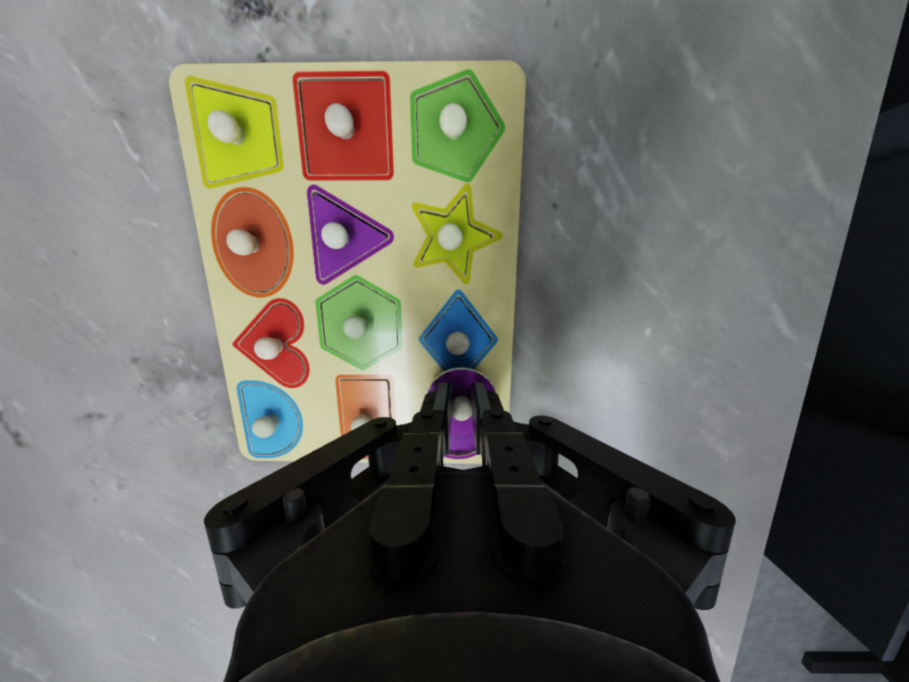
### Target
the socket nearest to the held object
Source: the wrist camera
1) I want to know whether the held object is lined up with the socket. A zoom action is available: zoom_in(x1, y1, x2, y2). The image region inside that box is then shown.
zoom_in(350, 270, 570, 490)
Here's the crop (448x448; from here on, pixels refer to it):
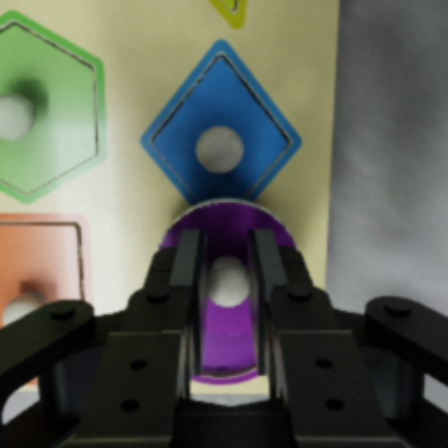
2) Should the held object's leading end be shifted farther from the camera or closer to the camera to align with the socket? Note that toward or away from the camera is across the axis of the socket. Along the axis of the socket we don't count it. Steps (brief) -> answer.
Leading end at (227, 265), socket at (219, 317)
Gap along the axis ≈ 6.8 mm
Pushed straight in, it lands at (227, 255)
Its miss has a component of 61.4 px closer to the camera
Scale that way ≈ 2.93 px/mm
Offset = 61.4 / 2.93 = 21.0 mm
Answer: Farther
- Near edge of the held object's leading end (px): (227, 197)
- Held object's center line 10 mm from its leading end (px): (227, 281)
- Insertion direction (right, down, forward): [0.02, -0.22, 0.98]
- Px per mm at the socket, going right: 3.1
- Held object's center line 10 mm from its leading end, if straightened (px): (228, 280)
